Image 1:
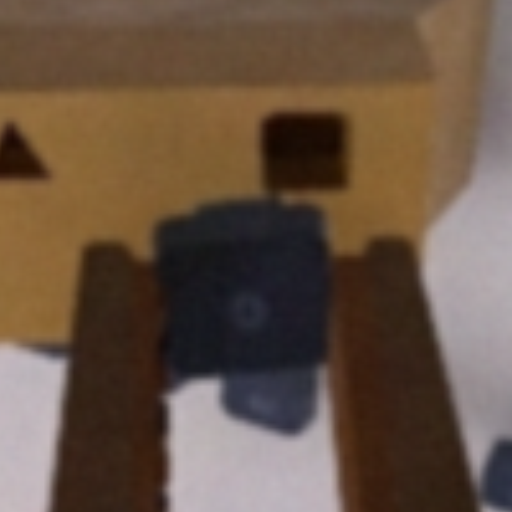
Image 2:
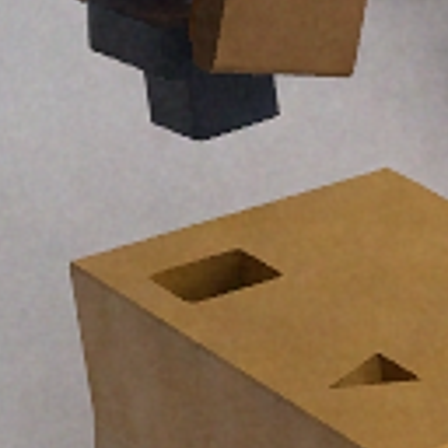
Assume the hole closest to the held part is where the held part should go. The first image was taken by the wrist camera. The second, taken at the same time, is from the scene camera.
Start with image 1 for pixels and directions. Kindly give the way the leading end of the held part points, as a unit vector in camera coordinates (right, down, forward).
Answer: [-0.07, -0.49, 0.87]

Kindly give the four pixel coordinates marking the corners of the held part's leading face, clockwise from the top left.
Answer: [191, 204], [282, 194], [290, 268], [203, 278]

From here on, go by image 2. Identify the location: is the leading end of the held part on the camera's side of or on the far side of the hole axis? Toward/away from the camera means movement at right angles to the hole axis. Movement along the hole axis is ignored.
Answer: camera's side

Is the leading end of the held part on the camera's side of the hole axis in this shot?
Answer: yes

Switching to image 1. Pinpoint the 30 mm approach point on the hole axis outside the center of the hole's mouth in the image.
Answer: [337, 322]

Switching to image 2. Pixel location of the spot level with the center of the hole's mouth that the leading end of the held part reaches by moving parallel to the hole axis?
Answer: [243, 302]

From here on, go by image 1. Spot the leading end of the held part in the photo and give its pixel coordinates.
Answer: [242, 237]

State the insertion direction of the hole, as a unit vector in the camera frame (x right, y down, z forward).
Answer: [-0.07, -0.48, 0.87]

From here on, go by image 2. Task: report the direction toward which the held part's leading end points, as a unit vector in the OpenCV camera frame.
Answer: [0.10, 0.90, 0.42]

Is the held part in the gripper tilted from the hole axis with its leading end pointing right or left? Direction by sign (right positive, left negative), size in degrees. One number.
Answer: 0

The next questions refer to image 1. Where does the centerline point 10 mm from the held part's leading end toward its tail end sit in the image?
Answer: [247, 298]

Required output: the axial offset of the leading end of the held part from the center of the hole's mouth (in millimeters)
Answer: 17.3

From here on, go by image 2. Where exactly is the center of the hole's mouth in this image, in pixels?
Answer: [214, 275]

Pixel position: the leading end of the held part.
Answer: [215, 118]

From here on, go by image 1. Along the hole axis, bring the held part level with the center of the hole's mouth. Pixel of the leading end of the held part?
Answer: [233, 147]

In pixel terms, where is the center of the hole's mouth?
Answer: [307, 153]
